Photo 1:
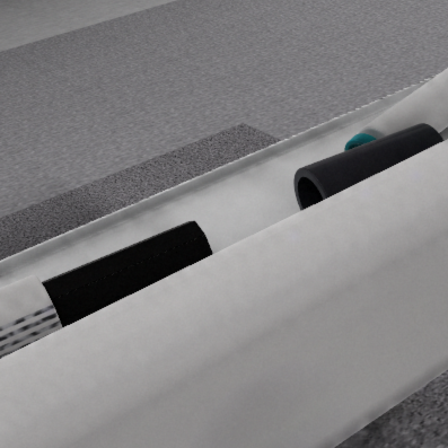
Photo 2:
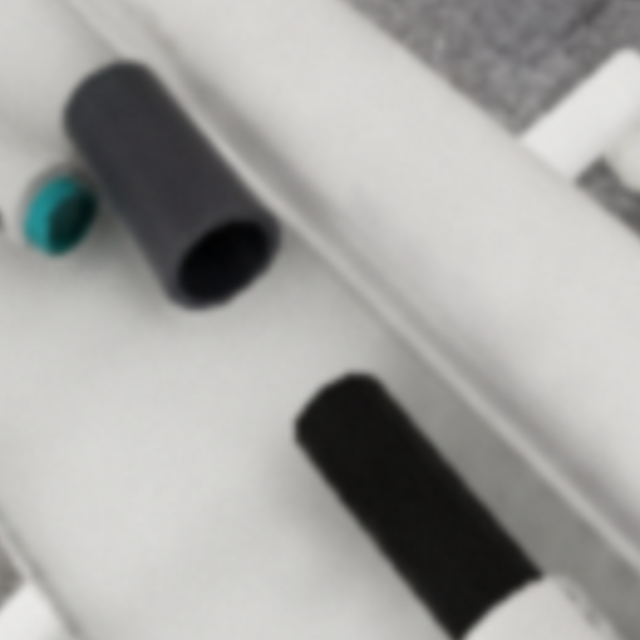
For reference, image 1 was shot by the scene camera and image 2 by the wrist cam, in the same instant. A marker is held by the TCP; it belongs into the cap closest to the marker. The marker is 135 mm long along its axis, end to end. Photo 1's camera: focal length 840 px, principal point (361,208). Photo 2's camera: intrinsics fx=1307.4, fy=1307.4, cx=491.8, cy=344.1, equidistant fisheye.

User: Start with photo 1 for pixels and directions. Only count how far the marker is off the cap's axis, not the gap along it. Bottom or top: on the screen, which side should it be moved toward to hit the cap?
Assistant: bottom

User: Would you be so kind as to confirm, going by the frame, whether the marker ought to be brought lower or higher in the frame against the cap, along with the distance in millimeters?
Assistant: Lower, 1.4 mm

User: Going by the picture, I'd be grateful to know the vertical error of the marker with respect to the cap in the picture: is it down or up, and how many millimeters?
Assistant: Up, 1.4 mm
